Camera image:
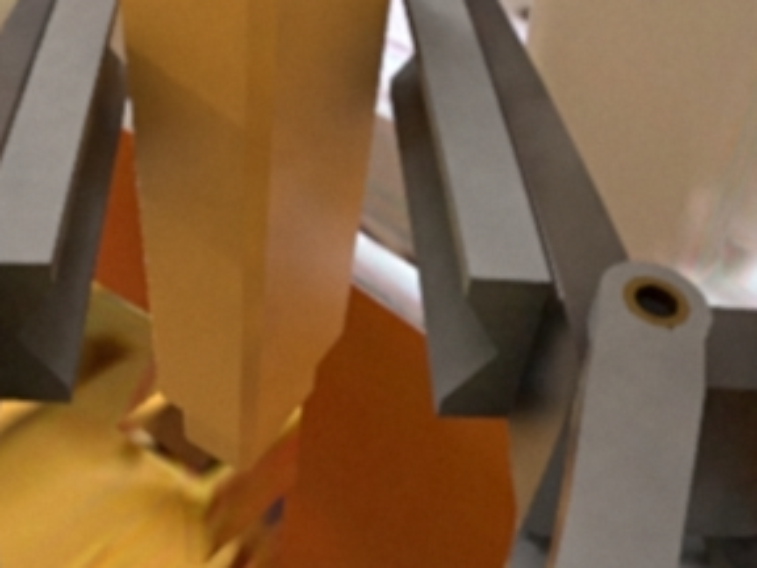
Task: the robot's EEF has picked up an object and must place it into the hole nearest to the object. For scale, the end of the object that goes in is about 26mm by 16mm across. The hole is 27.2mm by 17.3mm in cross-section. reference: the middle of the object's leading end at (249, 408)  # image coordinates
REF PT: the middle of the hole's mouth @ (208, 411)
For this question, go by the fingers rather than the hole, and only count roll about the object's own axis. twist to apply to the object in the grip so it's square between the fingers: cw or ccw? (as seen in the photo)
ccw
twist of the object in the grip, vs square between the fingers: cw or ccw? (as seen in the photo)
cw
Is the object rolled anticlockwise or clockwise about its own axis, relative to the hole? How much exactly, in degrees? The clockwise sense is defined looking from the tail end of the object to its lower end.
anticlockwise, 7°
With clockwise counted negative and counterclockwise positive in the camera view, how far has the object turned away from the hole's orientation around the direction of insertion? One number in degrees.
+7°
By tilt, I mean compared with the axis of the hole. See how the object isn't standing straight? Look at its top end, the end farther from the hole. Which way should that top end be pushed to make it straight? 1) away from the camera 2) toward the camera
1
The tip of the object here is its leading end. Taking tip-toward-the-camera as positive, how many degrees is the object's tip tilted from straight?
-13 degrees
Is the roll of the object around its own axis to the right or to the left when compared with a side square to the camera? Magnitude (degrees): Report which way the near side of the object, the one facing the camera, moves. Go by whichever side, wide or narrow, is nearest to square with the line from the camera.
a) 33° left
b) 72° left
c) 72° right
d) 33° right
a
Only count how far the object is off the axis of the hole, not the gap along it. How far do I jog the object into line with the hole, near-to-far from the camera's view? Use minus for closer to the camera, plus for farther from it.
+8 mm
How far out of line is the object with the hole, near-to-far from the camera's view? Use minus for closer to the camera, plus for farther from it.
-8 mm
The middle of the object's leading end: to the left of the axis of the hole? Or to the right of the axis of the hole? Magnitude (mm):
right, 9 mm
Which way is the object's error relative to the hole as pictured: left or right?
Right
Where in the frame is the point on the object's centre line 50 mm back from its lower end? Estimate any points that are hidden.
(255, 253)
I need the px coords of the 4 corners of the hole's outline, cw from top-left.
(135, 426), (221, 360), (280, 396), (194, 467)
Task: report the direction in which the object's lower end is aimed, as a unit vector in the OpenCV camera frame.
[0.03, 0.52, 0.85]
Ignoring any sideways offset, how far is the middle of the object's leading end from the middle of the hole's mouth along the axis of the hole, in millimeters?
9 mm
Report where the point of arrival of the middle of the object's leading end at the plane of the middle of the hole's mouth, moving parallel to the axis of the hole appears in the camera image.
(248, 439)
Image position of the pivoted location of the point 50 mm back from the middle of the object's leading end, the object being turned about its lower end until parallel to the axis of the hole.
(253, 206)
